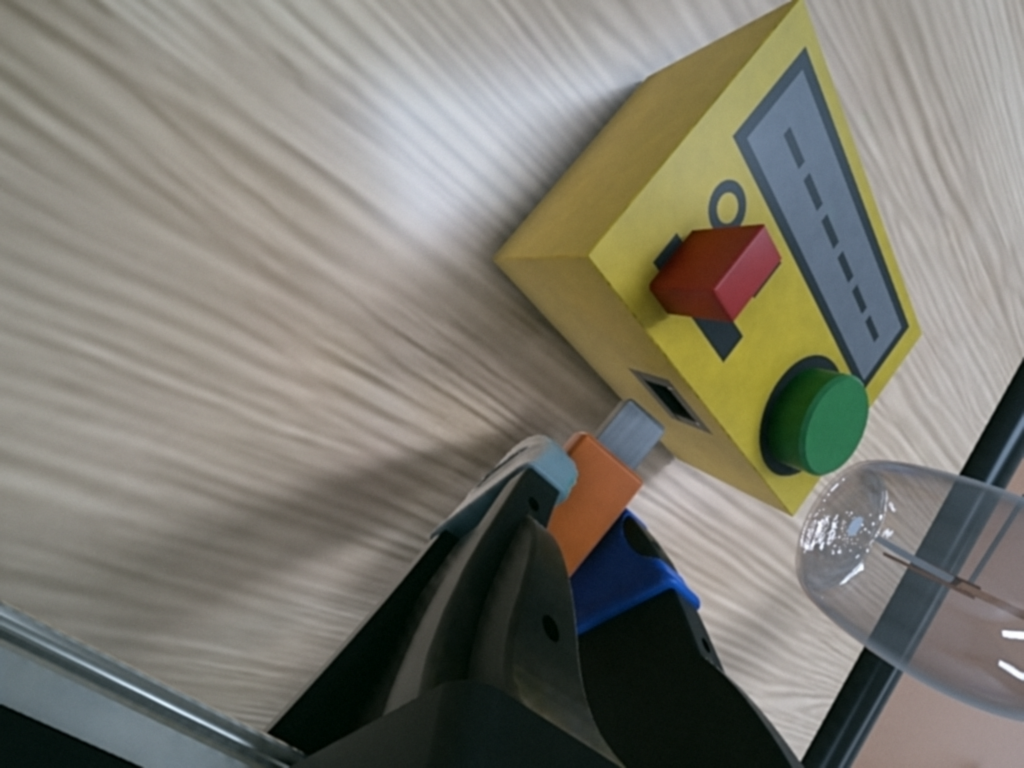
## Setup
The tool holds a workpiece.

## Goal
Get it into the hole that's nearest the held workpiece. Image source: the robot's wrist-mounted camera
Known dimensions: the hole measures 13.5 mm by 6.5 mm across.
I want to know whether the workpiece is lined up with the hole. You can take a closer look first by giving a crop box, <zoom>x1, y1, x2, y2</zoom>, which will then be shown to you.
<zoom>500, 330, 760, 590</zoom>
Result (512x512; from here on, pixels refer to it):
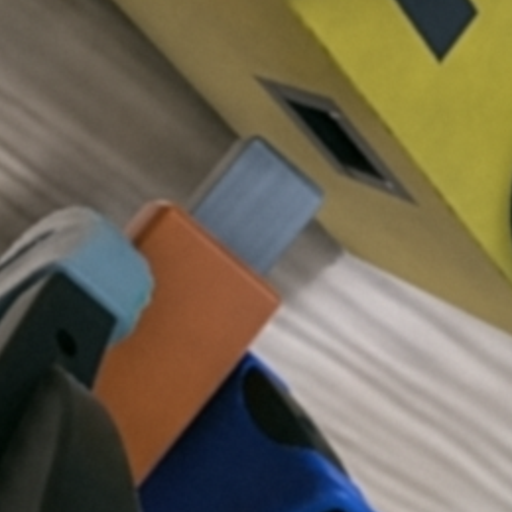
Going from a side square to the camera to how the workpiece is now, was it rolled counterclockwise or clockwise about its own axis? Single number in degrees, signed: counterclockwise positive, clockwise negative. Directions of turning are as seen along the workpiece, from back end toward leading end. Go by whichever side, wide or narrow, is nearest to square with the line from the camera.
-17
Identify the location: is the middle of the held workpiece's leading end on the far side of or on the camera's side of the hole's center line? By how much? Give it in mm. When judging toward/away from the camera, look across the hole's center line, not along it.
Camera's side, 2.9 mm
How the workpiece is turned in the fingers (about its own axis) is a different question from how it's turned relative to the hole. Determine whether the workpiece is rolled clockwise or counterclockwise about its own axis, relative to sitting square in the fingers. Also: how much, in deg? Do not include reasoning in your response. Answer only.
Counterclockwise, 14°
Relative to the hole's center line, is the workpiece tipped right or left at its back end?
Left
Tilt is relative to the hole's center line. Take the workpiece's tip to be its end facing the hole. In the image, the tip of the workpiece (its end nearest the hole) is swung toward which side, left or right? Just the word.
right
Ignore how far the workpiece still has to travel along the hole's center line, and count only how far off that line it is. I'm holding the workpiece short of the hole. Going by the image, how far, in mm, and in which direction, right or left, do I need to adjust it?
3.1 mm, right
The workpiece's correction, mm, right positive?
3.1 mm
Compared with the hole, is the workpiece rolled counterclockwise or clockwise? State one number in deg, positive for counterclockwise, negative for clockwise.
27
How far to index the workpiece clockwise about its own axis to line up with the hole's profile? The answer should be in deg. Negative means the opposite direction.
27
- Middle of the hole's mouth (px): [335, 139]
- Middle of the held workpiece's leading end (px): [287, 162]
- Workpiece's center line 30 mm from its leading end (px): [140, 341]
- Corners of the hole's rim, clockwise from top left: [287, 100], [328, 113], [382, 178], [340, 162]
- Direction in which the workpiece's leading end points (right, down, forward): [0.65, -0.76, 0.09]
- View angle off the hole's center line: 74°
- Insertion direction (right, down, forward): [0.63, -0.77, 0.10]
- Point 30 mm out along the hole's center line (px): [198, 318]
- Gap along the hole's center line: 7.0 mm
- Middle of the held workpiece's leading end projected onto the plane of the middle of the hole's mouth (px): [318, 120]
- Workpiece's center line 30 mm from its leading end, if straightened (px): [145, 346]
